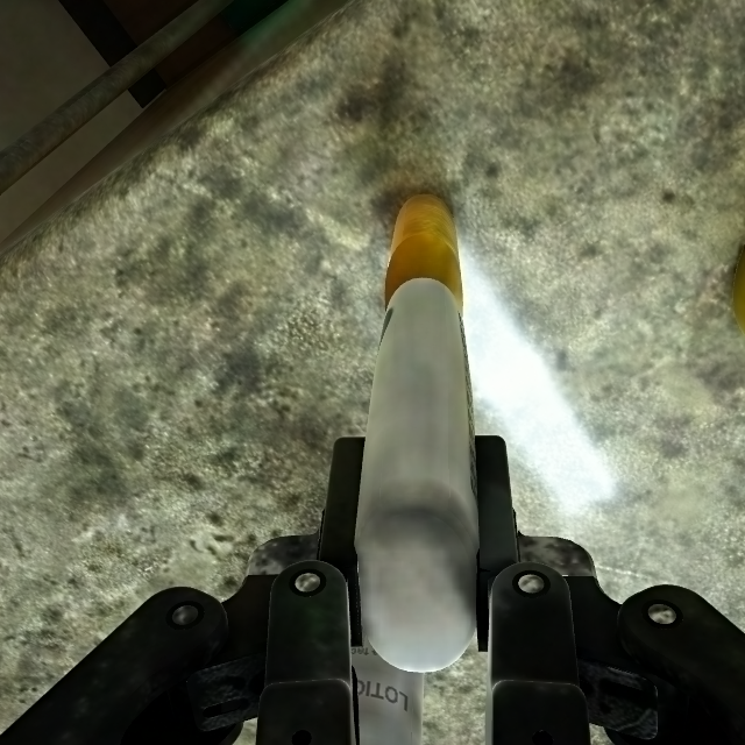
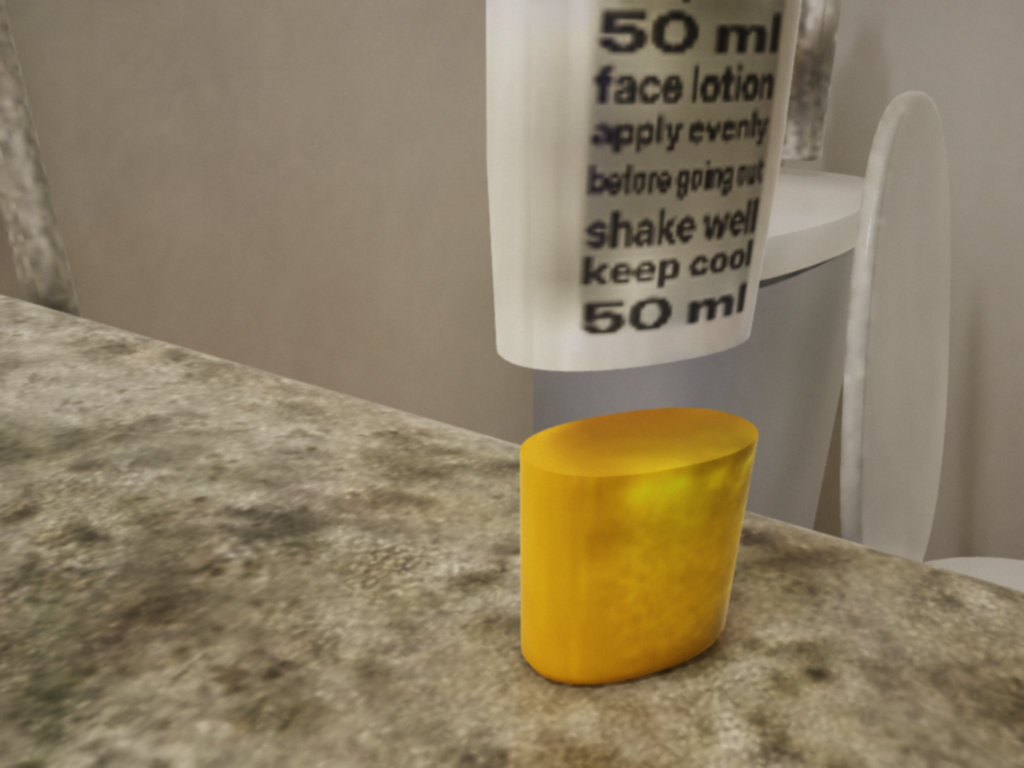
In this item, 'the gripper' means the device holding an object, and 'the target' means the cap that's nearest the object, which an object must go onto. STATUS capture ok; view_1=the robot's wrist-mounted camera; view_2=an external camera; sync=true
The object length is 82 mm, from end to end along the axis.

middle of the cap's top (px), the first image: [423, 304]
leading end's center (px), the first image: [424, 349]
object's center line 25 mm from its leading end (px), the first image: [422, 405]
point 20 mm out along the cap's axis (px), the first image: [422, 341]
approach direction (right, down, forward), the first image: [0.06, -0.51, 0.86]
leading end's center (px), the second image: [627, 339]
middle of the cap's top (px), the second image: [642, 439]
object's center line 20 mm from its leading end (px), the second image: [636, 196]
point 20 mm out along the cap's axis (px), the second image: [654, 308]
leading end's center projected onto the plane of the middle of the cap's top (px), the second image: [619, 444]
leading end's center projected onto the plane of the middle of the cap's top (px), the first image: [425, 319]

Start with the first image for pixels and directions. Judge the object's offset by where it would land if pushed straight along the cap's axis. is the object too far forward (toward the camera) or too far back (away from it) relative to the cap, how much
too far back, 4 mm

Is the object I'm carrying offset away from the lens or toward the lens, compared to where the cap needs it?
It's offset away from the lens.

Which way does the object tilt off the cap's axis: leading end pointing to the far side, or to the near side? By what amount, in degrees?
0.9 degrees to the near side

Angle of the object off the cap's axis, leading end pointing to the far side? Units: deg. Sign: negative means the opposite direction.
-0.9

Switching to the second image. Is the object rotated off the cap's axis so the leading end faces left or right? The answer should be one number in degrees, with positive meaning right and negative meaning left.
0.7

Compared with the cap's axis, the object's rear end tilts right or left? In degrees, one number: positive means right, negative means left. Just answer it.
-0.7
